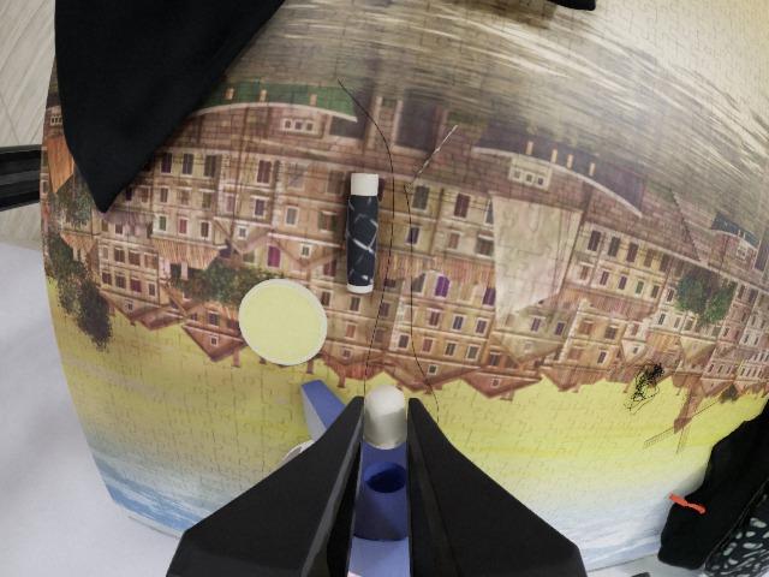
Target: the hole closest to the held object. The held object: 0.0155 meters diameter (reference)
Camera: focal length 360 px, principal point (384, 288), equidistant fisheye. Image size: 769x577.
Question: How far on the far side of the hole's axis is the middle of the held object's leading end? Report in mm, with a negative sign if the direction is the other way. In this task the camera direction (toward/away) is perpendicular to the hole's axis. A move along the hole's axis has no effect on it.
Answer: -5.0

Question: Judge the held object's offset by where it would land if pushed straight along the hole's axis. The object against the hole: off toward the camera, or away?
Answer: toward the camera

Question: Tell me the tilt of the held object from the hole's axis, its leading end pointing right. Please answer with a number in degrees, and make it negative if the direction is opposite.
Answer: 0.3

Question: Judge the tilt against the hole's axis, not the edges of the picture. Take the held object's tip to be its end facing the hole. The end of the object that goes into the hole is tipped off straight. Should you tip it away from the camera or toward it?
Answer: toward

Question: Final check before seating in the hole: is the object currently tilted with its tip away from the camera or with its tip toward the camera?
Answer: It is tilted with its tip 11.6° away from the camera.

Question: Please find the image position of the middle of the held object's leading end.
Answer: (385, 430)

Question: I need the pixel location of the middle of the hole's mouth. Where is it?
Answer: (386, 476)

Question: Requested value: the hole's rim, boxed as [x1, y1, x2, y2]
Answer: [364, 461, 408, 492]

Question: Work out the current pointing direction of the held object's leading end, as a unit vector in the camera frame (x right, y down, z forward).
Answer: [0.01, 0.86, 0.51]

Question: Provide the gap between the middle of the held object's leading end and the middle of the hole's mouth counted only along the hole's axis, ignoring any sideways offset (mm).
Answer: 29.2

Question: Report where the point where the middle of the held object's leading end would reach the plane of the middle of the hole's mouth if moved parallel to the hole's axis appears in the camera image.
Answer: (385, 486)
